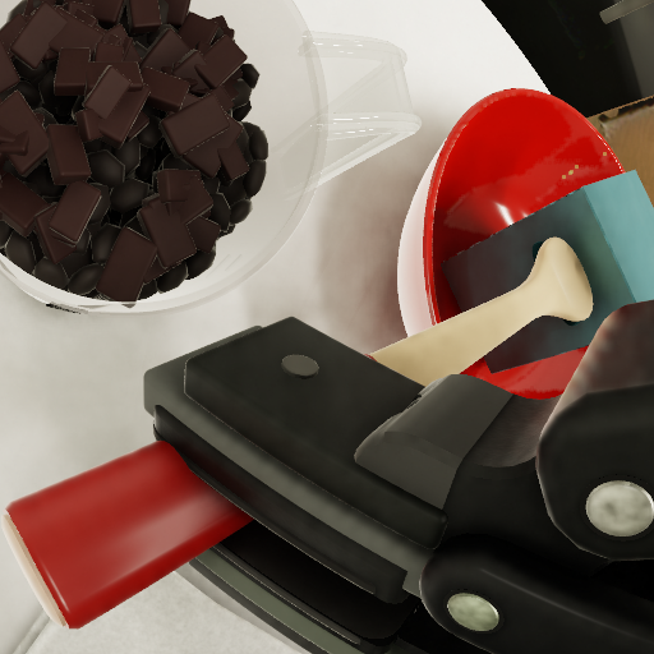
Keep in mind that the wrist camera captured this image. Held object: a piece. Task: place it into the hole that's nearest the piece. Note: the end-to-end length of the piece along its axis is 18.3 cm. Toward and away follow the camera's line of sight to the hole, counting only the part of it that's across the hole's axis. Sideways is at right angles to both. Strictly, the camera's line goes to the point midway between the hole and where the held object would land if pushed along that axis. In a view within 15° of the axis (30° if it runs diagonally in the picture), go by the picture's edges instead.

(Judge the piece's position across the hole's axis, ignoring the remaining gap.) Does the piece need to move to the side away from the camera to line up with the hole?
Yes

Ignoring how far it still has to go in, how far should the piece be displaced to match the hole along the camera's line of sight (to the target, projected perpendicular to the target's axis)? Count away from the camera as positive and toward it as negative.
+12.7 mm

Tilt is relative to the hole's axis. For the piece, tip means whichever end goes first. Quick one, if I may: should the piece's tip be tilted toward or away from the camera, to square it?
Toward

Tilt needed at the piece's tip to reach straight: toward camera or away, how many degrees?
Toward, 14.2°

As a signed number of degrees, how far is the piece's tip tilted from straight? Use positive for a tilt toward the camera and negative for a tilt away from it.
-14.2°
